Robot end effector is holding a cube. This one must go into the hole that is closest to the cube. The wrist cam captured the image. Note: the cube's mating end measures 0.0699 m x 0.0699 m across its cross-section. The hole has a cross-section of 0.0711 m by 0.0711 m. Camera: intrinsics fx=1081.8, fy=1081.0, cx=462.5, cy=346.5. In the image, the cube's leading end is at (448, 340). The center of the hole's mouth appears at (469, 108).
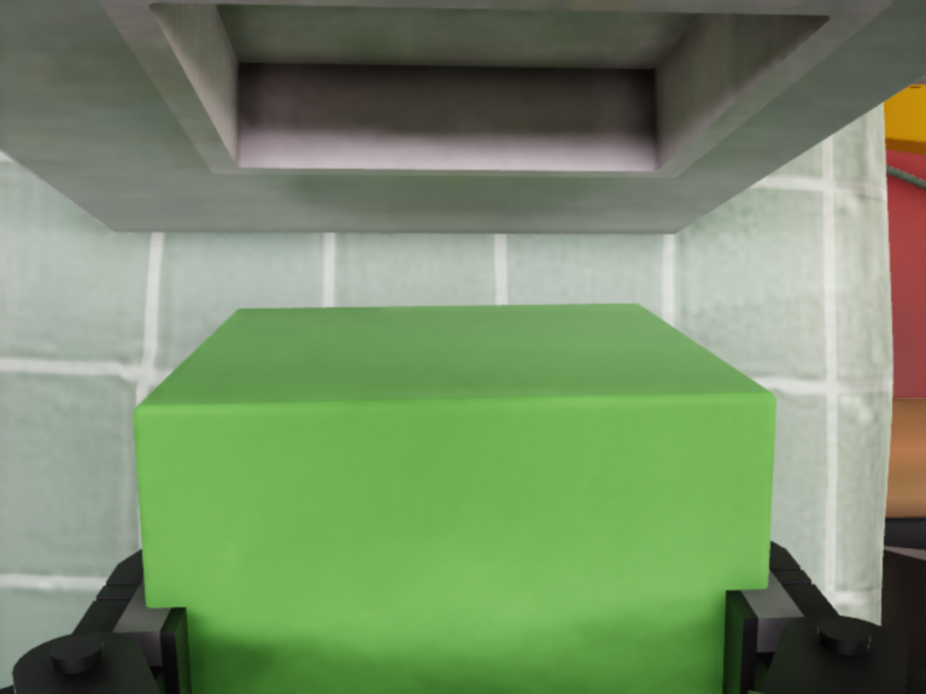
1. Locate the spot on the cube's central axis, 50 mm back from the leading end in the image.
(451, 674)
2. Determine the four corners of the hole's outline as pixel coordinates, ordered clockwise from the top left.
(146, 1), (833, 15), (658, 171), (237, 167)
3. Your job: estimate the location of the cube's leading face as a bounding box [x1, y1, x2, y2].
[128, 301, 779, 404]
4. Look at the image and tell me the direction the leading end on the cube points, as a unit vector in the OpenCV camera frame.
[-0.01, -0.98, -0.18]
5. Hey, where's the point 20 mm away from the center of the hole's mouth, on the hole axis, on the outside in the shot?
(470, 254)
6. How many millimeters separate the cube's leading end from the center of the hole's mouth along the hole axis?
31.1 mm
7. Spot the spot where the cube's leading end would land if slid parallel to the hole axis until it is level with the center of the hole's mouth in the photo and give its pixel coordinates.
(446, 120)
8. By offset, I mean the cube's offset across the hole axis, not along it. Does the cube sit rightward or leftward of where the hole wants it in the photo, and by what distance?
Leftward, 3.2 mm
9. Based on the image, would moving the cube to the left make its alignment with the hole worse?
Yes
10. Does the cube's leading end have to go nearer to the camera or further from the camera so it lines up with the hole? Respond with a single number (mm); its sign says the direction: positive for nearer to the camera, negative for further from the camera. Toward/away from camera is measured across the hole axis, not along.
5.9
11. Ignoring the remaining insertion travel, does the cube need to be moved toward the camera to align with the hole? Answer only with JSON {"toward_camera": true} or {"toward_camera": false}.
{"toward_camera": true}
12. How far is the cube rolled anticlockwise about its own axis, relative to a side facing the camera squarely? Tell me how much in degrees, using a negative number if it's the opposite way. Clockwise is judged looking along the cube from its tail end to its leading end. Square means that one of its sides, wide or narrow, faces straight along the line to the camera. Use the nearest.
-2
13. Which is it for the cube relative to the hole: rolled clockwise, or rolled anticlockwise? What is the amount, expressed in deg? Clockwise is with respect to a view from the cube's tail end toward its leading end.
Anticlockwise, 2 degrees
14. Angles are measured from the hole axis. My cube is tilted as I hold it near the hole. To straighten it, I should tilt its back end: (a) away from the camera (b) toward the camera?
b
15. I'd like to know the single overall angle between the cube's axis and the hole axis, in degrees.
15 degrees
